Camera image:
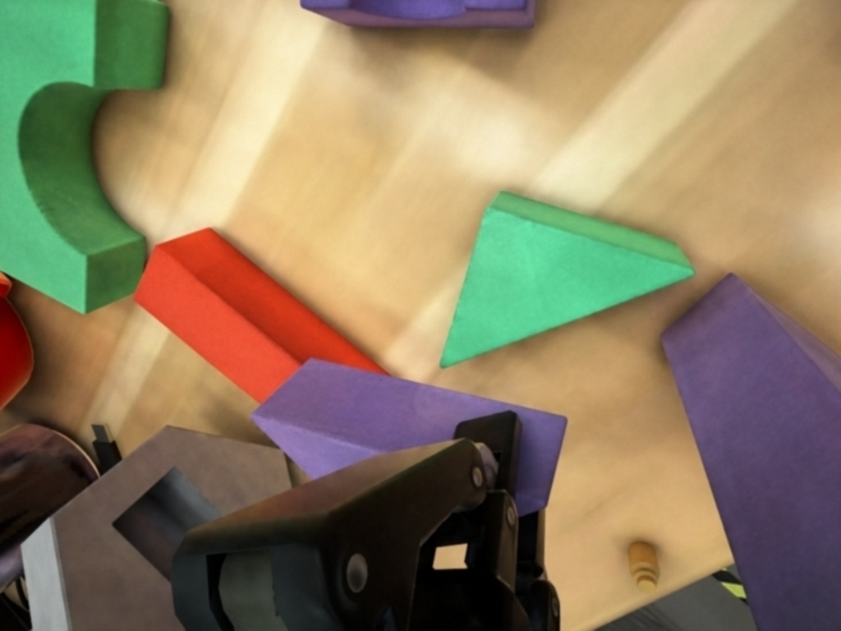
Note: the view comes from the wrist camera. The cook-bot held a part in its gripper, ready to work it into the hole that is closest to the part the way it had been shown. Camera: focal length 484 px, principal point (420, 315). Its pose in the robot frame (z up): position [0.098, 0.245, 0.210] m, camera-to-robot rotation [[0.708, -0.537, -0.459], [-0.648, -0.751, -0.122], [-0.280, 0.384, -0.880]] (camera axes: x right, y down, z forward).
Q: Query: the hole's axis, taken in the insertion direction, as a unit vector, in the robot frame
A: [-1.00, 0.00, 0.00]
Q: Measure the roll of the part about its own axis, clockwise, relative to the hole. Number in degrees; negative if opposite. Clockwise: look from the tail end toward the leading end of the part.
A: 0
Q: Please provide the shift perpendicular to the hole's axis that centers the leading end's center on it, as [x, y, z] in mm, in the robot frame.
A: [0.0, 1.1, 4.5]
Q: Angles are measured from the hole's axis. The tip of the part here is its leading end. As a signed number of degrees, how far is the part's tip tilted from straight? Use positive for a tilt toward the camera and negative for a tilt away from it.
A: -10°
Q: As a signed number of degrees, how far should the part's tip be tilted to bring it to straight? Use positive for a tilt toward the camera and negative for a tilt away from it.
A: +10°
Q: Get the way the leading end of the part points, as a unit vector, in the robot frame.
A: [-0.98, -0.06, -0.17]
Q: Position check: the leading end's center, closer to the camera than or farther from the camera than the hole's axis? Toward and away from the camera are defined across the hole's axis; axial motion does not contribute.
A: farther
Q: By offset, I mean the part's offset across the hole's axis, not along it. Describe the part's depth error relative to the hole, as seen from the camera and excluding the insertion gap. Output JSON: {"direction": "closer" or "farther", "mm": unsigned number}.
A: {"direction": "farther", "mm": 5}
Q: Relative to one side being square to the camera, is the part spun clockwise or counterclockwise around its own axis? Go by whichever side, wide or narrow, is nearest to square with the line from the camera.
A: counterclockwise
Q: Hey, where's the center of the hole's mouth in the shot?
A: (200, 548)
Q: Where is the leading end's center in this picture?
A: (348, 453)
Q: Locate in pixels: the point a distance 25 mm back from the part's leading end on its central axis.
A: (384, 430)
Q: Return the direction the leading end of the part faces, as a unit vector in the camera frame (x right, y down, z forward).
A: [-0.61, 0.51, 0.61]
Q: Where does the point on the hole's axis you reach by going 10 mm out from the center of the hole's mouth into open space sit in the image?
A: (211, 541)
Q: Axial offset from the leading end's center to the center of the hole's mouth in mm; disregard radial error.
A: 108 mm
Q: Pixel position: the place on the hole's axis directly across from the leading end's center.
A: (341, 458)
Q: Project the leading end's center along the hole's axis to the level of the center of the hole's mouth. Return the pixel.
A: (208, 542)
